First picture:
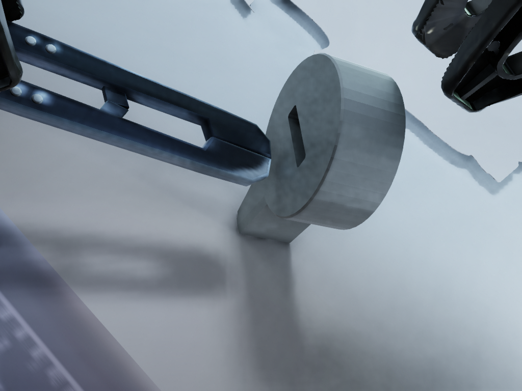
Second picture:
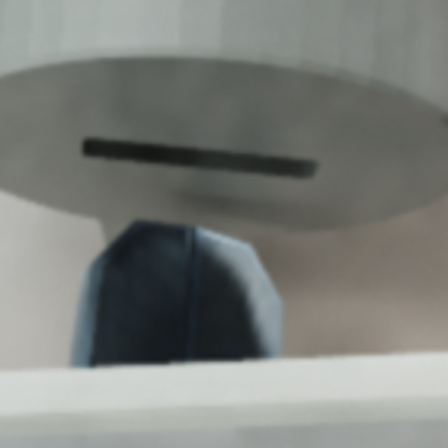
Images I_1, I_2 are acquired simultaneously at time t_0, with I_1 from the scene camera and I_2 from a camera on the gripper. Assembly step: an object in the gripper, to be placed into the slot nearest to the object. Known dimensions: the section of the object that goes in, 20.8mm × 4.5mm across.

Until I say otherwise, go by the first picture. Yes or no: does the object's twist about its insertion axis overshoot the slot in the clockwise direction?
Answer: Yes
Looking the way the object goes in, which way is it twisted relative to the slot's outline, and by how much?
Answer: Clockwise, 15°
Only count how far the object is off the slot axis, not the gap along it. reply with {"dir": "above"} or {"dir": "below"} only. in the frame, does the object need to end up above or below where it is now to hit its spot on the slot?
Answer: {"dir": "above"}
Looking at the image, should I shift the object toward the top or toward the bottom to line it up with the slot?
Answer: Shift it toward the top of the image.
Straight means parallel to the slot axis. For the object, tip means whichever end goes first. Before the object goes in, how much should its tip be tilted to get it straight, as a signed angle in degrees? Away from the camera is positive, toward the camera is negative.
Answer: -5°
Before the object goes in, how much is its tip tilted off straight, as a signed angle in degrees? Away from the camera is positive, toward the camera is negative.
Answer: +5°
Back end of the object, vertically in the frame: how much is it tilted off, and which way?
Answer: 6°, up
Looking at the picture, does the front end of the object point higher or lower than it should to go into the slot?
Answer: lower
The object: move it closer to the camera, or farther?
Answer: Closer
